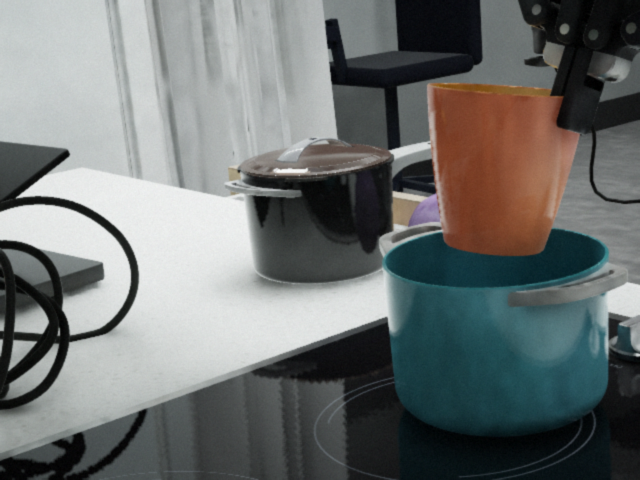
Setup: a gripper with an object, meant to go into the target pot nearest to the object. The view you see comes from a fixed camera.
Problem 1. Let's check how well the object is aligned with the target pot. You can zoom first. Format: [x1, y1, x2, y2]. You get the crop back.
[270, 20, 640, 390]
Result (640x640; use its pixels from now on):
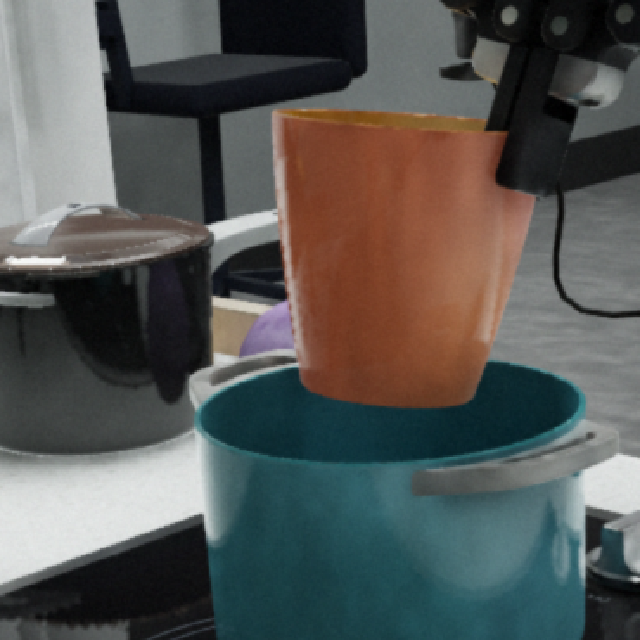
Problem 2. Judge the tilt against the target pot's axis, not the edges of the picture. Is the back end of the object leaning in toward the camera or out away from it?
away
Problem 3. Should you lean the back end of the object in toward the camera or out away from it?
toward
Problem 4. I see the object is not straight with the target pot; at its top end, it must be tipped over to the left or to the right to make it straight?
It must be tipped to the left.
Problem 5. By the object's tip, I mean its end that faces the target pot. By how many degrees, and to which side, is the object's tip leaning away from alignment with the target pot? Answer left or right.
7 degrees, left
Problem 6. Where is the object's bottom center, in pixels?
[386, 391]
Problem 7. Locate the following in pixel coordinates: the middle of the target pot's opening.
[387, 405]
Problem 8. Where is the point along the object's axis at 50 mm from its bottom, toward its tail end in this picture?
[400, 221]
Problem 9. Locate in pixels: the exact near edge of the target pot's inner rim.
[390, 462]
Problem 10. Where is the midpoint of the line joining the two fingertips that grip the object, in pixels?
[510, 187]
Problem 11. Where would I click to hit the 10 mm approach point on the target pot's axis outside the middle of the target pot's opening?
[386, 372]
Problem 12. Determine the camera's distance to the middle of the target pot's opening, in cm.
62.6 cm
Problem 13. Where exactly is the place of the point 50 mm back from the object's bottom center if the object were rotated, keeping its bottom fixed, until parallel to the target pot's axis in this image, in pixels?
[379, 223]
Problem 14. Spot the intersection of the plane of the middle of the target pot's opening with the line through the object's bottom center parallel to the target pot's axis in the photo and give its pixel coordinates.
[387, 406]
